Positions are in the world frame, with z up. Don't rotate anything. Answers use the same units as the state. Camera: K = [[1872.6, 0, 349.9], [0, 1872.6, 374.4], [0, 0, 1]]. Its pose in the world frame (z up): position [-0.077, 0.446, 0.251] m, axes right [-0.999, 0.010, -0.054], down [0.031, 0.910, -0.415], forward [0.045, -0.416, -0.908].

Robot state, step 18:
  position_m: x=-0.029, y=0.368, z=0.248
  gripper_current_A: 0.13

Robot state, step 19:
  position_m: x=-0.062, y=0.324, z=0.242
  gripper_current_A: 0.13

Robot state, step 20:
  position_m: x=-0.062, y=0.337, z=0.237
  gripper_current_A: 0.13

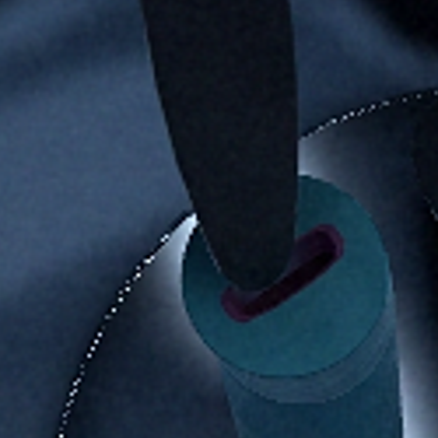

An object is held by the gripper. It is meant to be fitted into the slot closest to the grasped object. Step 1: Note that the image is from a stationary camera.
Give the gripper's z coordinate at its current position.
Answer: 0.237
